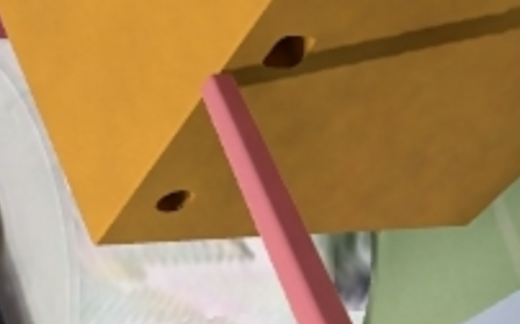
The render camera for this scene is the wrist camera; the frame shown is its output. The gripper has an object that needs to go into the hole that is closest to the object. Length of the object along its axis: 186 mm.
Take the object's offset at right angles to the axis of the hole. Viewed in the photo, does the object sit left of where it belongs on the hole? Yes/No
Yes

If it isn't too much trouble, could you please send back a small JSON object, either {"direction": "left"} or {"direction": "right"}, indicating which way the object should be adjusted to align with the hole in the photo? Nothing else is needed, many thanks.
{"direction": "right"}

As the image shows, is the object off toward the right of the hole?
No

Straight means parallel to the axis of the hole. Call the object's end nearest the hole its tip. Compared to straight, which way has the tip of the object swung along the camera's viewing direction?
Away from the camera

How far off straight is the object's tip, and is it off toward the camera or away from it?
6°, away from the camera

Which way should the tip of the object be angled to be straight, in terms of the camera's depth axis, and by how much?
Toward the camera, 6°
